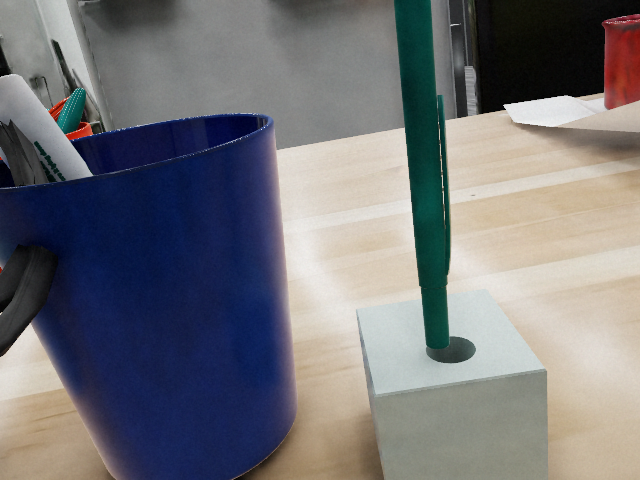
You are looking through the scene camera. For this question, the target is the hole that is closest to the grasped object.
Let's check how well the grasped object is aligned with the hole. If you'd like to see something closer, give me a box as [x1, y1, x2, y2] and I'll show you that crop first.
[340, 220, 540, 420]
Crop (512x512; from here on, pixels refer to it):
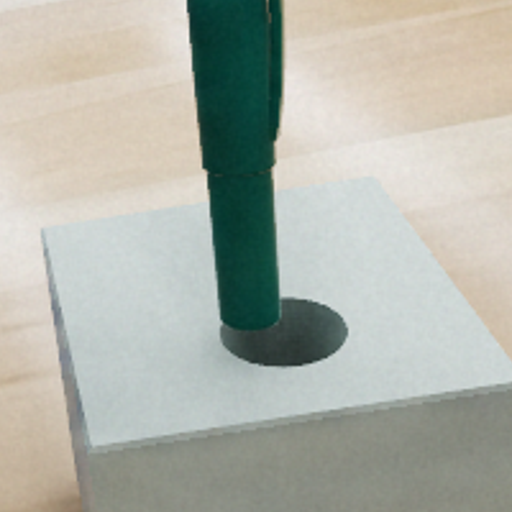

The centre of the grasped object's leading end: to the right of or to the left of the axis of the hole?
Left

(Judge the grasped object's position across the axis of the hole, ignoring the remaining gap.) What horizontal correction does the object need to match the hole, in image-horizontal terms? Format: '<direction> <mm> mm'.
right 3 mm

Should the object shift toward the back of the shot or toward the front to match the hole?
Toward the back

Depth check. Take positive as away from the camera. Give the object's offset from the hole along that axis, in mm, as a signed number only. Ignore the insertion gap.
-1

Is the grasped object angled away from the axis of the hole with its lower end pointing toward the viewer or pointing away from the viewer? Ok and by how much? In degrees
Toward, 10°

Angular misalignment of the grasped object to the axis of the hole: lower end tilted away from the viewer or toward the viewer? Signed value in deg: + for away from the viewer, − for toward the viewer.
-10
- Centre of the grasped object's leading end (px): (250, 321)
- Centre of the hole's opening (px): (282, 331)
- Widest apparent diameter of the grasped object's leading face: 62 px
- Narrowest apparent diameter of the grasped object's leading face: 24 px
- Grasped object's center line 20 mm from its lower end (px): (236, 125)
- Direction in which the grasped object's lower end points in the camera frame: [0.11, 0.97, 0.20]
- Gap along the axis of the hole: 2 mm
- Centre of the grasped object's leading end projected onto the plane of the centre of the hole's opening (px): (252, 337)
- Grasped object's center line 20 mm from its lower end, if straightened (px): (233, 137)
